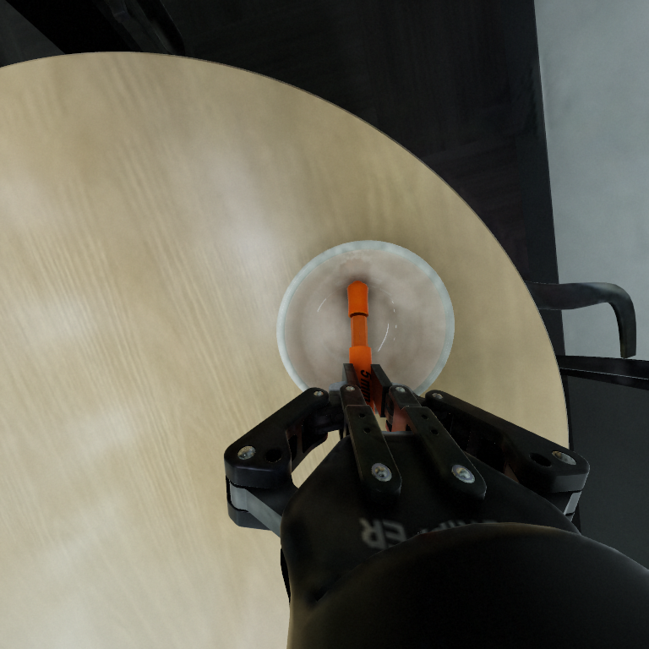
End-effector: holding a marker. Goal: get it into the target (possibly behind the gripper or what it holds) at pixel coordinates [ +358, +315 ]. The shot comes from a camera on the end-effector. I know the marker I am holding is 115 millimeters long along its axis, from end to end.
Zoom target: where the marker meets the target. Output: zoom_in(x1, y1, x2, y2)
zoom_in(300, 270, 400, 370)
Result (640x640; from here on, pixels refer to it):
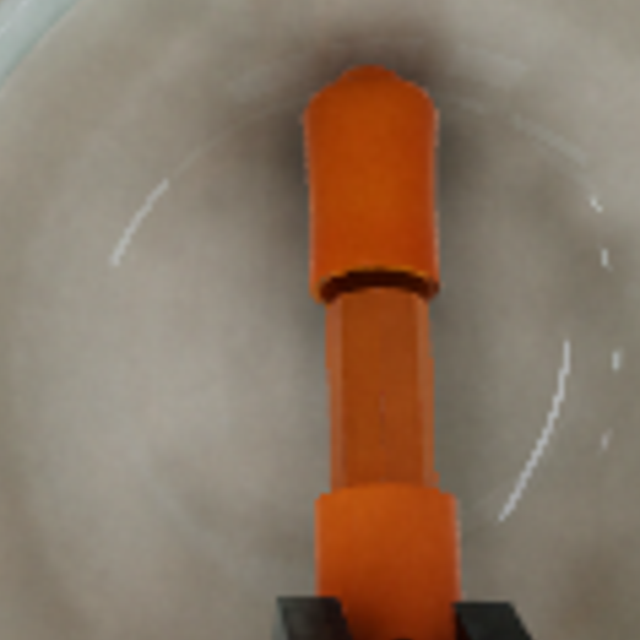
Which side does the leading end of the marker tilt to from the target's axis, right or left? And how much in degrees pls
0°
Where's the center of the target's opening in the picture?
[374, 290]
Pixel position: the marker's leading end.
[377, 307]
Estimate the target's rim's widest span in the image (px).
111 px
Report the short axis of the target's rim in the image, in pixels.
43 px
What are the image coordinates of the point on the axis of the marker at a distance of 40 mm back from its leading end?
[387, 605]
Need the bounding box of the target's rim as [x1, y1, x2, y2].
[319, 268, 430, 311]
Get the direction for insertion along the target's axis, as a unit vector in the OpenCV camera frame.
[0.03, -0.93, 0.36]
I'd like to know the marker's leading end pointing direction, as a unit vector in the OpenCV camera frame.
[0.03, -0.93, 0.36]
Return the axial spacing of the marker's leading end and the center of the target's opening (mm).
2.5 mm
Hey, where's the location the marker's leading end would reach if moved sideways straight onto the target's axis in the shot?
[375, 307]
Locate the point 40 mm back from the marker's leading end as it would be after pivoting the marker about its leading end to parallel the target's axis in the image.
[385, 605]
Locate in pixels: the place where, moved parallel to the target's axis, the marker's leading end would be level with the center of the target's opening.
[376, 290]
